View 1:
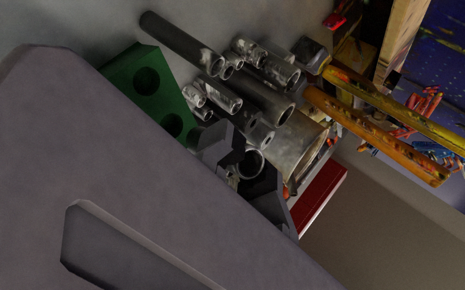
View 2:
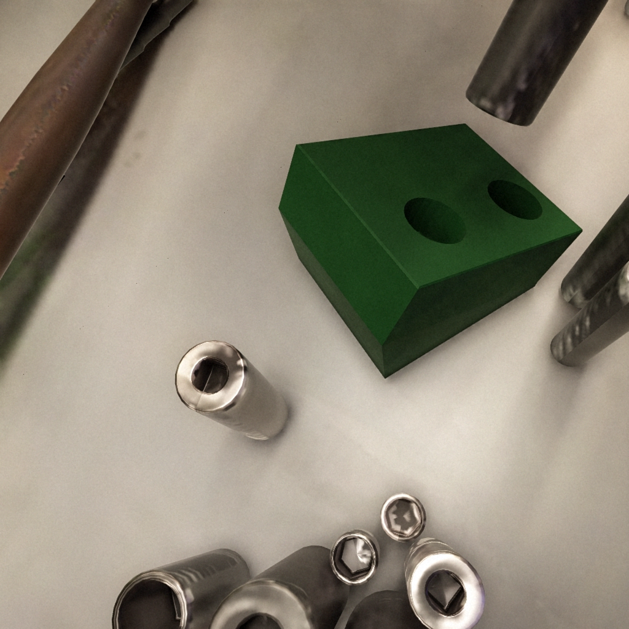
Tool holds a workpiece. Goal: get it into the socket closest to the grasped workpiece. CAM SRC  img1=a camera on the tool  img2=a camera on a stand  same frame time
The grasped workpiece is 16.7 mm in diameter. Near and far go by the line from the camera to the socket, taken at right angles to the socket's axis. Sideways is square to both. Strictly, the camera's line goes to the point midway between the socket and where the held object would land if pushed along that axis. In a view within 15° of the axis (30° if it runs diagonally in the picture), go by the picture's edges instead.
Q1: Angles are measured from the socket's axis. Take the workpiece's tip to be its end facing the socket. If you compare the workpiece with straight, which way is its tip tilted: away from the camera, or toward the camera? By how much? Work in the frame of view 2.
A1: Toward the camera, 11 degrees
